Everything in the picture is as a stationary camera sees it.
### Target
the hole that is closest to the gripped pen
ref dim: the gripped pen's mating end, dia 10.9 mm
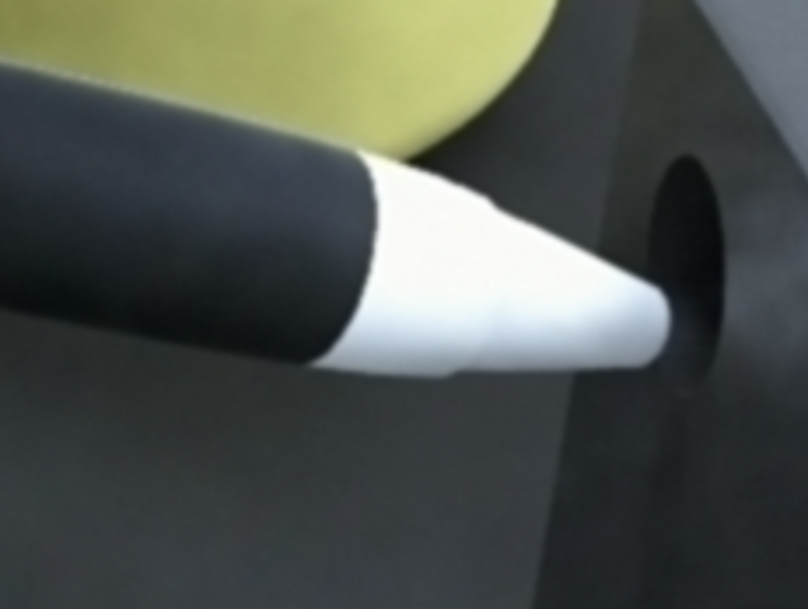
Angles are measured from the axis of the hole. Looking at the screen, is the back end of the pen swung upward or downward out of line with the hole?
upward
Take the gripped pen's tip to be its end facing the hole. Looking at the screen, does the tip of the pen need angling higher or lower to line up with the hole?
Higher
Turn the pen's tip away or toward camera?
toward
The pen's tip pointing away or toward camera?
away
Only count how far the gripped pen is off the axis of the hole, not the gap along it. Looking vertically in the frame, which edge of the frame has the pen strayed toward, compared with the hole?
The bottom edge
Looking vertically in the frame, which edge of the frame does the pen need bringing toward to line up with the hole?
The top edge
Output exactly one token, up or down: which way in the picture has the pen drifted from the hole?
down
